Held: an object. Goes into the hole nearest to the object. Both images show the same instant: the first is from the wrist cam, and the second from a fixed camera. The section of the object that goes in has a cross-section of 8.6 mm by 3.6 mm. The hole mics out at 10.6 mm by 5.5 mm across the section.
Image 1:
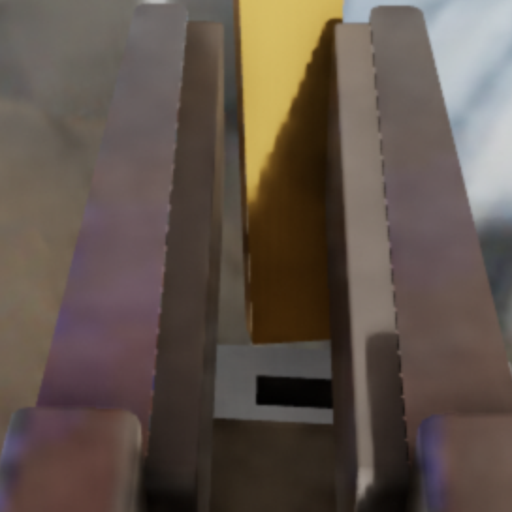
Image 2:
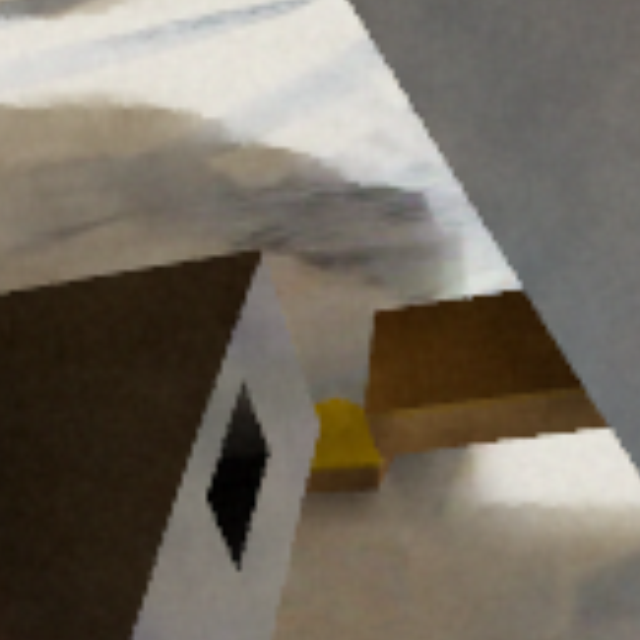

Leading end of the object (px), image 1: [289, 335]
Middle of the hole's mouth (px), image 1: [308, 392]
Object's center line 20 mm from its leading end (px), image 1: [288, 140]
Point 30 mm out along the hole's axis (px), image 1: [331, 117]
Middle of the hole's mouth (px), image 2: [240, 473]
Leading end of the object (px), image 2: [373, 383]
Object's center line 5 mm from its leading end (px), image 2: [460, 371]
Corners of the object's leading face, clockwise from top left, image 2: [367, 312], [381, 355], [379, 457], [364, 415]
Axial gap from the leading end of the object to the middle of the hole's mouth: 8.6 mm
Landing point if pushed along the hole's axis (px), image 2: [231, 403]
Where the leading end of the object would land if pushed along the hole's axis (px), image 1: [283, 408]

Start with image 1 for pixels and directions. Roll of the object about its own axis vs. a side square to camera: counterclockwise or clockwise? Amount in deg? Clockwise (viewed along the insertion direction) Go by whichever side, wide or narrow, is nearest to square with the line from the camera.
12° counterclockwise

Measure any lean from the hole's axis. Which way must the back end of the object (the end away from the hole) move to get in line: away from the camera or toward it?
Toward it

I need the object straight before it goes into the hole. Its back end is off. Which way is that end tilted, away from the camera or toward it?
Away from the camera.

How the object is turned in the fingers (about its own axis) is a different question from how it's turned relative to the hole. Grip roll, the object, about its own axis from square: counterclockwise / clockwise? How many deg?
11° counterclockwise

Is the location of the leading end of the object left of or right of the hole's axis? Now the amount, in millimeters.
2.3 mm left

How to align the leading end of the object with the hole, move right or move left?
Right

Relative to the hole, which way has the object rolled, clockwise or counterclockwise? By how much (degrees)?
12° counterclockwise

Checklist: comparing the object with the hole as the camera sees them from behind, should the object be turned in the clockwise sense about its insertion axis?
Yes

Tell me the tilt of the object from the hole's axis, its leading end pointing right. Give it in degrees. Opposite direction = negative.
4

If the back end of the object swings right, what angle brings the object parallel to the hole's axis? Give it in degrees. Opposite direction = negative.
4

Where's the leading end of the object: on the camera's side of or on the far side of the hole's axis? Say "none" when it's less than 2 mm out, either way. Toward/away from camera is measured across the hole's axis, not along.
Camera's side
